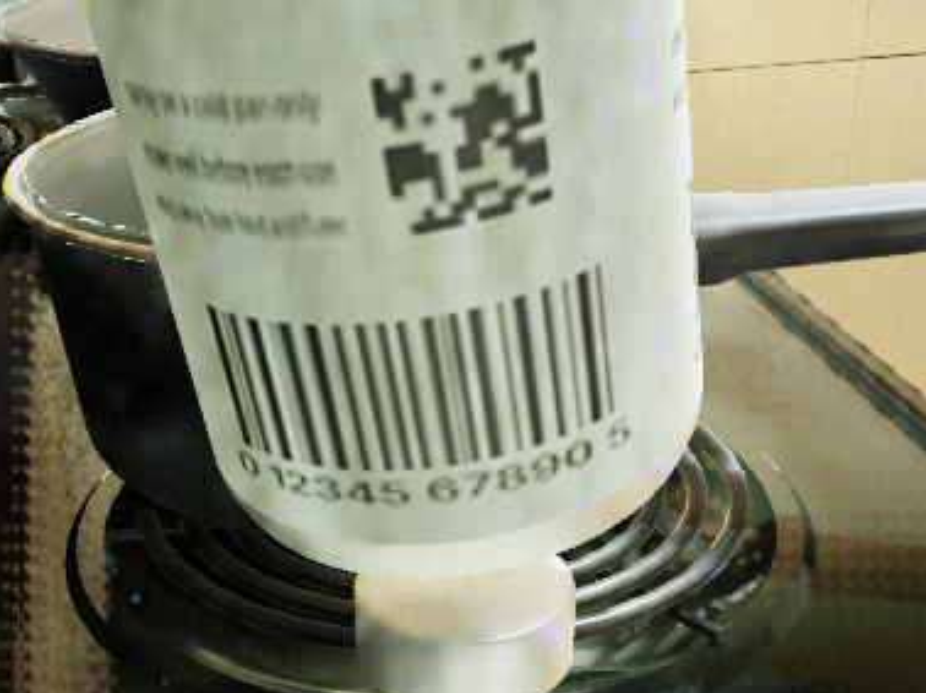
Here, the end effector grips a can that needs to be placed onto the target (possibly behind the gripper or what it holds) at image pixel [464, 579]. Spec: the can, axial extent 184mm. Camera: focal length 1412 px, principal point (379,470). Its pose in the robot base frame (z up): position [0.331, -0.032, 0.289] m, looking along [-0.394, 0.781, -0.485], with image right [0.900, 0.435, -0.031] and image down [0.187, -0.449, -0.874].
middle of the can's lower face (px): (460,437)
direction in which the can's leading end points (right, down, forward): [0.17, 0.81, 0.56]
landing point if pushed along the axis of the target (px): (460,581)
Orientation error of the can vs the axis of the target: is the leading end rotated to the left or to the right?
right
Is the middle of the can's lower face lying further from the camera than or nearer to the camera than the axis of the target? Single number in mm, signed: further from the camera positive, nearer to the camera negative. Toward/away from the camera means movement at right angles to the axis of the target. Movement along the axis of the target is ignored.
-0.4
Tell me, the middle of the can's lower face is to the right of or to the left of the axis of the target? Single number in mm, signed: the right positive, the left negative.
-0.4
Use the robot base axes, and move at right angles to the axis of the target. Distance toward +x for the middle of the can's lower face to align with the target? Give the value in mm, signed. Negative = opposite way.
0.3
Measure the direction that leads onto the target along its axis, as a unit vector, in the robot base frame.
[0.00, 0.00, -1.00]
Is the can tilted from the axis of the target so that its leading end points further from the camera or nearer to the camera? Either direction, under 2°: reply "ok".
further
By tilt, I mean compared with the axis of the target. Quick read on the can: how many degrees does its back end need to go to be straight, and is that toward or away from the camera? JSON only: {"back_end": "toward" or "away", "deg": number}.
{"back_end": "away", "deg": 6}
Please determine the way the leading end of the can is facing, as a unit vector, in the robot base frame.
[0.09, 0.15, -0.99]
